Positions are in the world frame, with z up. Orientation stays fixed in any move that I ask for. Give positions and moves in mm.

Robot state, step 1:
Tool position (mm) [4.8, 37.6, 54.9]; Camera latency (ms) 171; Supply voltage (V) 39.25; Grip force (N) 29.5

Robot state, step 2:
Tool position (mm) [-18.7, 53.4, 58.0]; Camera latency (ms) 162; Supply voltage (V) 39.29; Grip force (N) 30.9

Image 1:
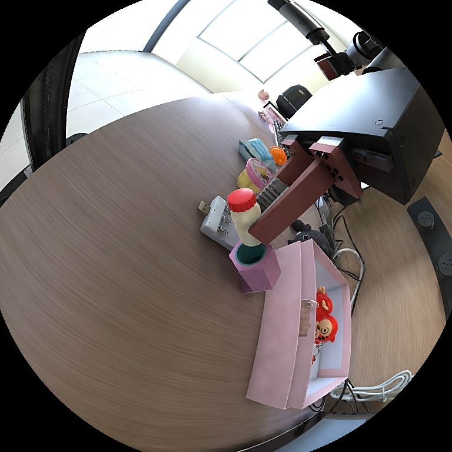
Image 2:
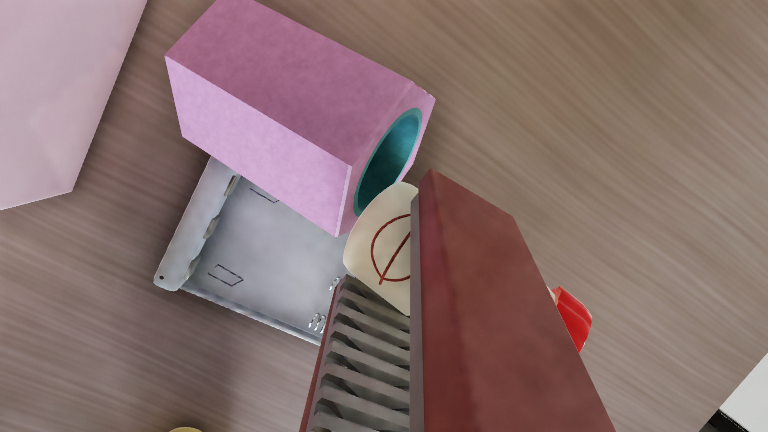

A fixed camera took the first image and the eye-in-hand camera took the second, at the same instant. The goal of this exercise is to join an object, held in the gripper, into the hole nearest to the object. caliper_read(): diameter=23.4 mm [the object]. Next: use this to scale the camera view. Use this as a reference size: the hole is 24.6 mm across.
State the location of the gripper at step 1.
[4.8, 37.6, 54.9]
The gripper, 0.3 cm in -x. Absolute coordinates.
[-21.7, 53.4, 58.0]
